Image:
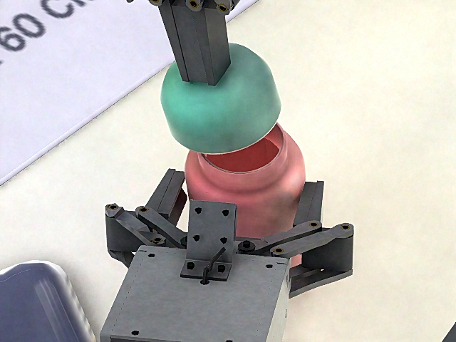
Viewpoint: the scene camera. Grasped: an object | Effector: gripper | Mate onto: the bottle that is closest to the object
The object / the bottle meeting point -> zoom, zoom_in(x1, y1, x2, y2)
zoom_in(130, 0, 370, 240)
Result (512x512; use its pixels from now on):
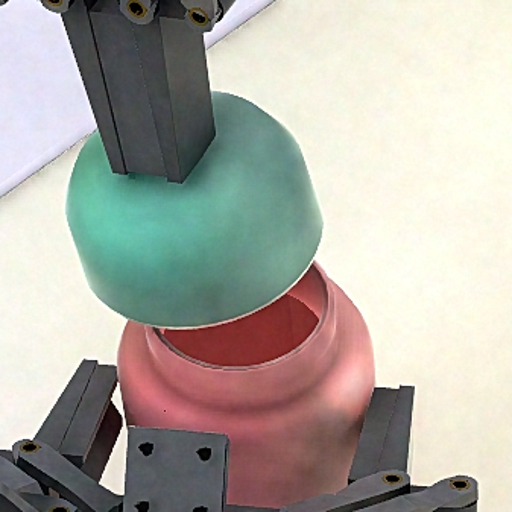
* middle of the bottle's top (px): (238, 301)
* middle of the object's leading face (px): (203, 244)
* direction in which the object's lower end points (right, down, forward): [0.23, 0.67, 0.70]
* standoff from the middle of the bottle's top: 10.4 mm
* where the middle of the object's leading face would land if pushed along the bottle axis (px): (206, 267)
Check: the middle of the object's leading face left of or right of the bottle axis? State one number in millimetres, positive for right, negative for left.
-8.1
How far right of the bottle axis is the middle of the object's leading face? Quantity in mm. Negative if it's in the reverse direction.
-8.1
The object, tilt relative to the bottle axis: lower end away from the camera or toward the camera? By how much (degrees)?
toward, 5°
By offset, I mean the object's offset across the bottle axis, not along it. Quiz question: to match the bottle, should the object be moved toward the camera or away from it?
Toward it
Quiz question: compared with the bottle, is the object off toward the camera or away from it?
Away from it
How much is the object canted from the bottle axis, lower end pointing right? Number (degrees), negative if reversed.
8
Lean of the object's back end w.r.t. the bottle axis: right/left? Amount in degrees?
left, 8°
